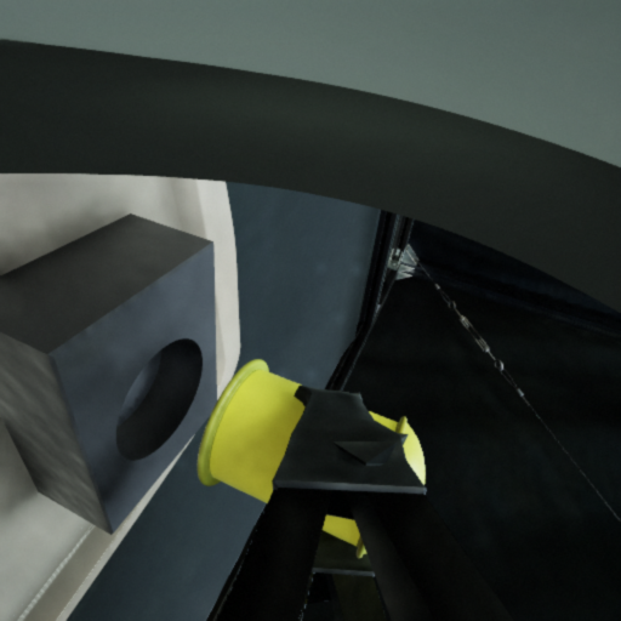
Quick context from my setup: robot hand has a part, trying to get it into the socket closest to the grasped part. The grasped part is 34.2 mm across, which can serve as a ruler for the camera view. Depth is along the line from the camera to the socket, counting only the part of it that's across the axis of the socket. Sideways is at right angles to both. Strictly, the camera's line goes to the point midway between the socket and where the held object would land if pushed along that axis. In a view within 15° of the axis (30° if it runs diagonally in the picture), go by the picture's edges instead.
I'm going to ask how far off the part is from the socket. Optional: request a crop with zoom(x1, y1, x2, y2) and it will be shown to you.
zoom(40, 200, 330, 490)
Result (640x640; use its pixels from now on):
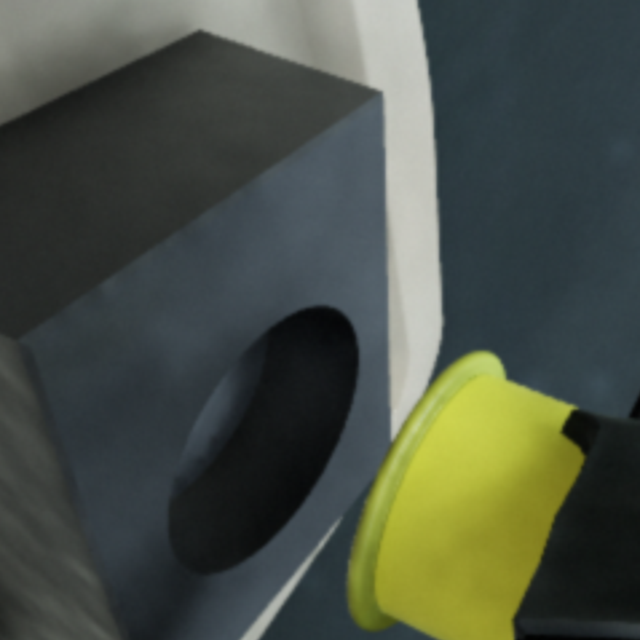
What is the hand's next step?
Move the part 2.6 mm toward the bottom of the picture. Then push it straight in.
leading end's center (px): [429, 484]
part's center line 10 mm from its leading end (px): [503, 516]
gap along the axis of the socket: 21.1 mm
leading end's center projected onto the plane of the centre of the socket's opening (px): [284, 417]
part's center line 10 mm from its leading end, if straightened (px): [503, 518]
